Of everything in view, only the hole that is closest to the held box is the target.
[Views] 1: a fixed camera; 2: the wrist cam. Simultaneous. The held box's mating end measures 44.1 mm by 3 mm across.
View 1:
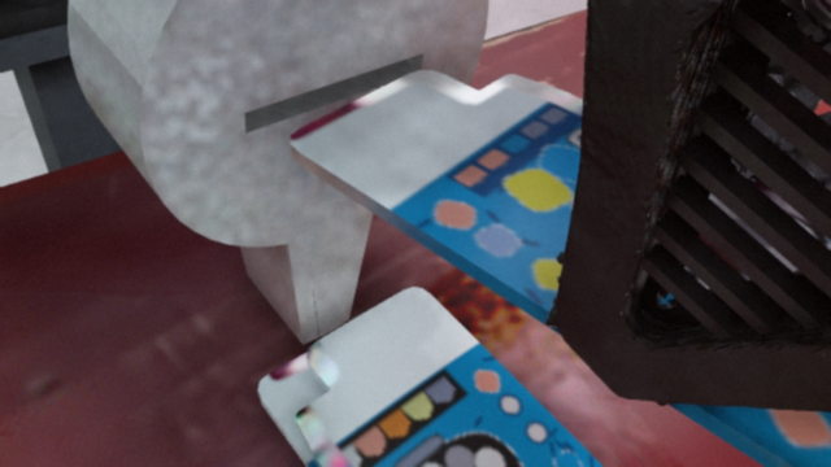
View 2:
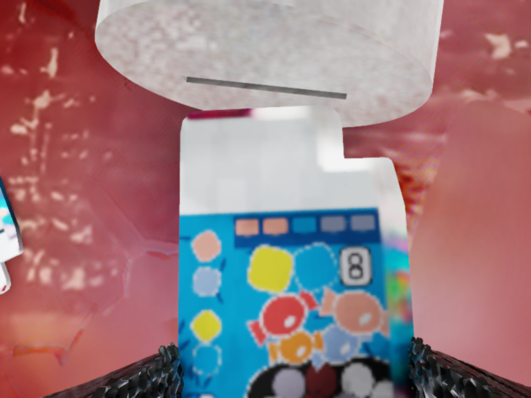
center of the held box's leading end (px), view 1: (357, 104)
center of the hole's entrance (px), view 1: (341, 90)
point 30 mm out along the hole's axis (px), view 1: (429, 169)
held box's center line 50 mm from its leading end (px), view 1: (560, 216)
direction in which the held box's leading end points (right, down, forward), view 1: [-0.76, -0.48, 0.43]
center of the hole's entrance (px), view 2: (263, 87)
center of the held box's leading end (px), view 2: (259, 109)
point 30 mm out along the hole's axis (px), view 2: (247, 194)
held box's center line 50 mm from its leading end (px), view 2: (263, 294)
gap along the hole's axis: 6.3 mm
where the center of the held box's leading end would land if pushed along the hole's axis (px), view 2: (262, 87)
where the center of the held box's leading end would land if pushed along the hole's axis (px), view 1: (340, 89)
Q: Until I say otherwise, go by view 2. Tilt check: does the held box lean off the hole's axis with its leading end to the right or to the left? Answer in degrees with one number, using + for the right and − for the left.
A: -9
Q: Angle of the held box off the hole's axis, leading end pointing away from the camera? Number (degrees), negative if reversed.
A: 6
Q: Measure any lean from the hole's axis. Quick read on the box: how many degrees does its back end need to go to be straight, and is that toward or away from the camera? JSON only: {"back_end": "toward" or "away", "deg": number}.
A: {"back_end": "away", "deg": 6}
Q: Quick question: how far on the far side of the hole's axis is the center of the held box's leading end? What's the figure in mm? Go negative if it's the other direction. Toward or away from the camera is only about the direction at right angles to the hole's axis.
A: -0.2
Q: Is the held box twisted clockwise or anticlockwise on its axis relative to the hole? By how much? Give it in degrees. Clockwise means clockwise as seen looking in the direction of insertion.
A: clockwise, 1 degree
